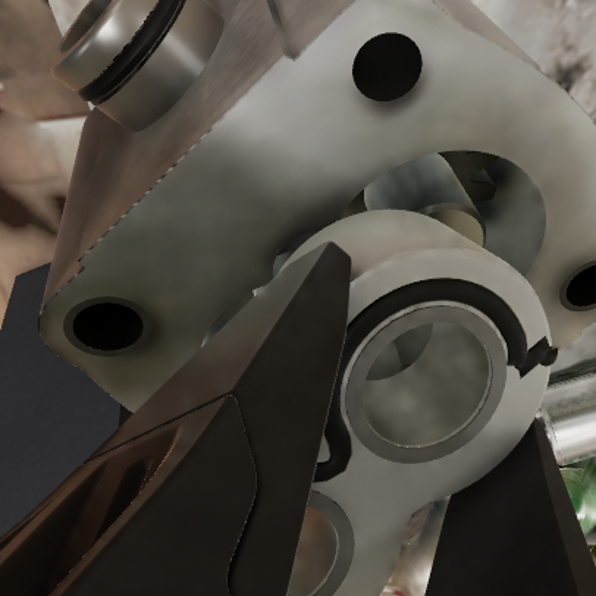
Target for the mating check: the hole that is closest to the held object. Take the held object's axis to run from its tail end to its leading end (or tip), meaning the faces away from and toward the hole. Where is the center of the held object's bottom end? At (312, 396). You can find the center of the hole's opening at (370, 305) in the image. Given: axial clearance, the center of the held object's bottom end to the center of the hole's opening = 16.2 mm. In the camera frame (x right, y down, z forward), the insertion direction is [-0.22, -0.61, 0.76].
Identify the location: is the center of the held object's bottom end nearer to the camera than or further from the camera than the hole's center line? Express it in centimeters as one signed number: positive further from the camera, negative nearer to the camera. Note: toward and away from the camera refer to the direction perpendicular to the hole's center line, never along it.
0.16
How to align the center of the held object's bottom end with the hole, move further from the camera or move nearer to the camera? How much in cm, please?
Nearer, 0.16 cm
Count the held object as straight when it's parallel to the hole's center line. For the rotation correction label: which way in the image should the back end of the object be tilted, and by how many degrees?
Left, 9°
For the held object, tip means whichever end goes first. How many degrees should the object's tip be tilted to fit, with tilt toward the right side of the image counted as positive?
9°
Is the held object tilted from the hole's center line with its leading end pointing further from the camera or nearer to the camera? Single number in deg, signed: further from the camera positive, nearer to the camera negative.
19
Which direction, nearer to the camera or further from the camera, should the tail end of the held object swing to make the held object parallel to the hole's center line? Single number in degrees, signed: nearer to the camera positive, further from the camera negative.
-19
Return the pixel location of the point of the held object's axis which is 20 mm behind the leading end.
(345, 465)
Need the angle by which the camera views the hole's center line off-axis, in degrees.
45 degrees
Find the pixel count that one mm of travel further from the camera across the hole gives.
3.7
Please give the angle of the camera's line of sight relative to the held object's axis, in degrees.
33 degrees
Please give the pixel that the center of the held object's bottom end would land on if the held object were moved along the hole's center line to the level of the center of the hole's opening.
(299, 330)
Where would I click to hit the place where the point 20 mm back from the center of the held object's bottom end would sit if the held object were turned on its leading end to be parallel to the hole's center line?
(333, 501)
